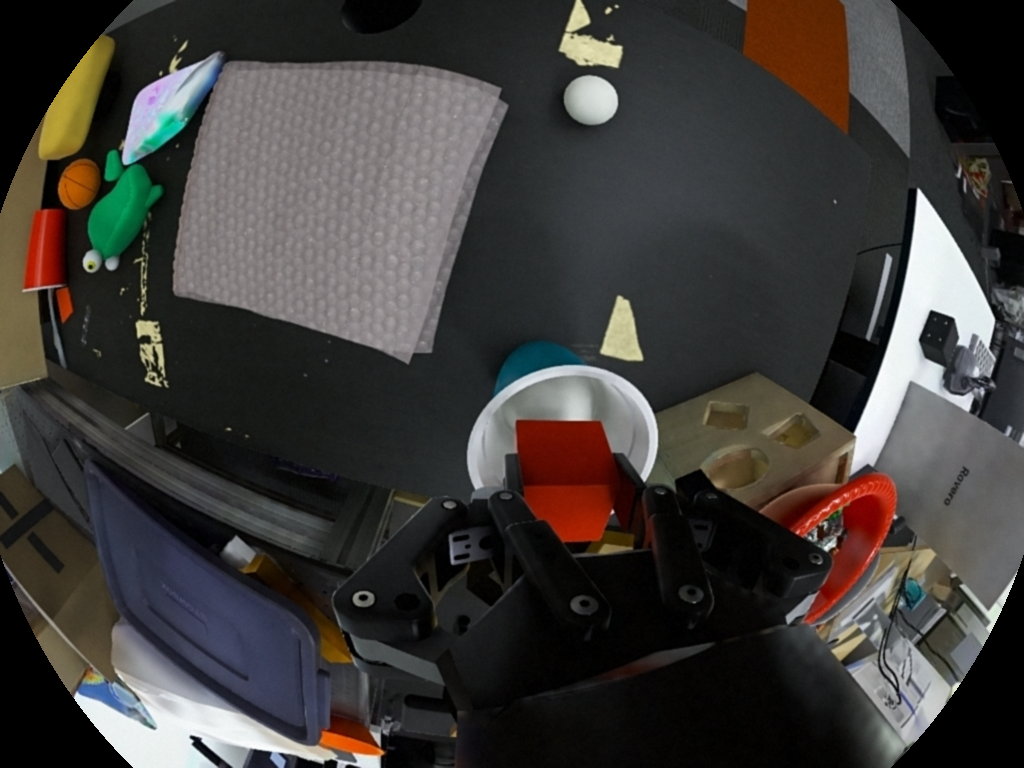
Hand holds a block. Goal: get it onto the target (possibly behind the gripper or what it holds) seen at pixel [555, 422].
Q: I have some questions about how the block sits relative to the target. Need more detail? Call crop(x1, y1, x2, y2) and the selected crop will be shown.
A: crop(480, 370, 640, 530)
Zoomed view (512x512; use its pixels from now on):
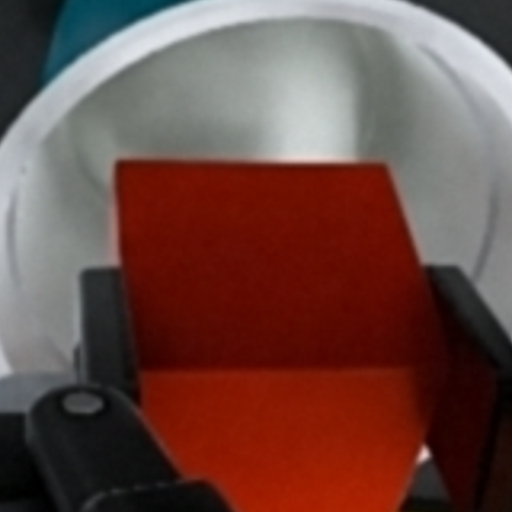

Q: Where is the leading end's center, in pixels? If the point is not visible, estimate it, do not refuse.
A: (237, 261)

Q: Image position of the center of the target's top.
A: (241, 169)

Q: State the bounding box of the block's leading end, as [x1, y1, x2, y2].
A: [99, 156, 388, 348]

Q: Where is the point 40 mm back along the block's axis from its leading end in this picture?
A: (267, 450)

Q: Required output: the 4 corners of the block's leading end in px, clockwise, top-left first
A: (114, 156), (388, 160), (340, 347), (99, 348)

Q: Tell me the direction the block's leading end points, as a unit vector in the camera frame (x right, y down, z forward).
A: [-0.03, -0.55, 0.84]

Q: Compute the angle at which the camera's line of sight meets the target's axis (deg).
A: 29°

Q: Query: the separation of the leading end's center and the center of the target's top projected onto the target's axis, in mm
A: 31 mm

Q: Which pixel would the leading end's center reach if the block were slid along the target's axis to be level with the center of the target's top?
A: (212, 175)

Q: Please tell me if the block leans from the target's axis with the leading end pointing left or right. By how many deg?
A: Right, 5°

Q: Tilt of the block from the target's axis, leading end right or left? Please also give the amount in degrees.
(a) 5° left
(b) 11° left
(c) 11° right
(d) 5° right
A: d

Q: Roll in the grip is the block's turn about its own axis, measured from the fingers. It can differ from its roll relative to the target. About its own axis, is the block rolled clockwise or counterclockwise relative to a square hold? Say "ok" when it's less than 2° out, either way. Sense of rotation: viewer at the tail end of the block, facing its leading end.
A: ok

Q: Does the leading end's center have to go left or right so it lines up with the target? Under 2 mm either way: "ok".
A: Right

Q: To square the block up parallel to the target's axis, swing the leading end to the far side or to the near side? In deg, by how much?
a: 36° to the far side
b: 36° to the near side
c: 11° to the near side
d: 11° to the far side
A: d

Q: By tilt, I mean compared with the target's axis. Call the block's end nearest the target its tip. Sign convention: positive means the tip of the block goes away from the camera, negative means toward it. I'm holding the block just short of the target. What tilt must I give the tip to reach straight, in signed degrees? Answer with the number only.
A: 11
